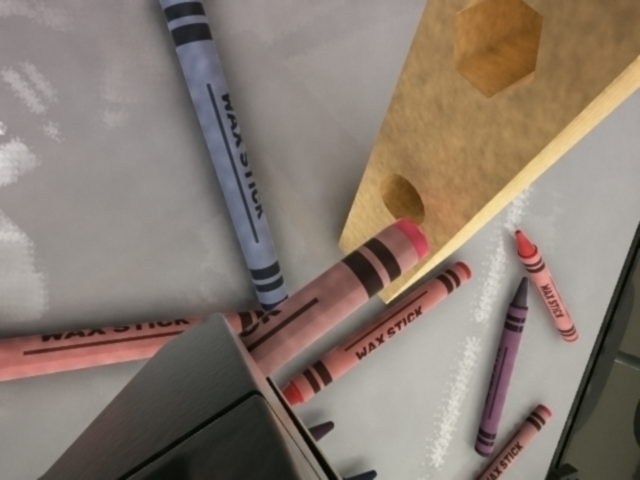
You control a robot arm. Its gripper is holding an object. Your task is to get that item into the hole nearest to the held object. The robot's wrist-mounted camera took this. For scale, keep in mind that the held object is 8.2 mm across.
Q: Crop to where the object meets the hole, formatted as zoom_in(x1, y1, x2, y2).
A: zoom_in(310, 100, 620, 410)
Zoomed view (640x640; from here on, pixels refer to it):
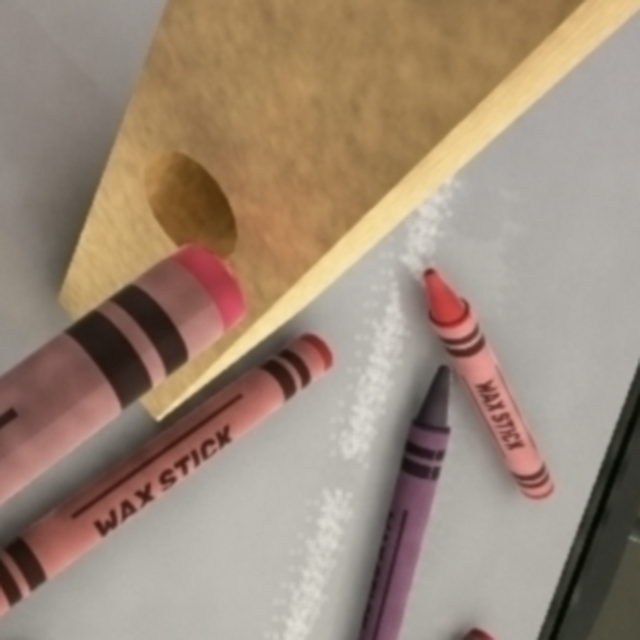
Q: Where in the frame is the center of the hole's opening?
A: (187, 208)
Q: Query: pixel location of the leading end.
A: (216, 279)
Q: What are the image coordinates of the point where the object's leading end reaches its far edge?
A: (200, 286)
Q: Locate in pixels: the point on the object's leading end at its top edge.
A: (188, 241)
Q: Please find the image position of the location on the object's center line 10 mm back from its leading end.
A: (126, 345)
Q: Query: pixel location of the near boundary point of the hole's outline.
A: (218, 183)
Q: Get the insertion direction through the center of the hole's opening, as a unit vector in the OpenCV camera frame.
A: [0.79, -0.51, 0.33]
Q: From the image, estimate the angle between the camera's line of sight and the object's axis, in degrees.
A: 67°
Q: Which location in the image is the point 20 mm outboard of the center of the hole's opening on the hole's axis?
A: (27, 315)
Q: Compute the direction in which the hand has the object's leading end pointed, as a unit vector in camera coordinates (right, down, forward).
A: [0.81, -0.56, 0.18]
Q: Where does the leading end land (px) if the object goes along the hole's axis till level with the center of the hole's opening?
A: (265, 243)
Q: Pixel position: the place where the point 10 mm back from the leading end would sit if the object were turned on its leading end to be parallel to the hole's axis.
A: (130, 341)
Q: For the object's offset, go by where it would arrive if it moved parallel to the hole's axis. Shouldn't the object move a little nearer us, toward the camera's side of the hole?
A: No
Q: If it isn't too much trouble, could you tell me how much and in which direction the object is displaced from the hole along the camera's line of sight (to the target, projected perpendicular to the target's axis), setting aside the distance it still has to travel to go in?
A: 6.8 mm toward the camera
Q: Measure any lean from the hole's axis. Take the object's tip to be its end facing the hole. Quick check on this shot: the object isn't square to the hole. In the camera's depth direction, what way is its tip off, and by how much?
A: Toward the camera, 9°
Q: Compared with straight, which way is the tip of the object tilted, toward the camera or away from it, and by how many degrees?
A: Toward the camera, 9°
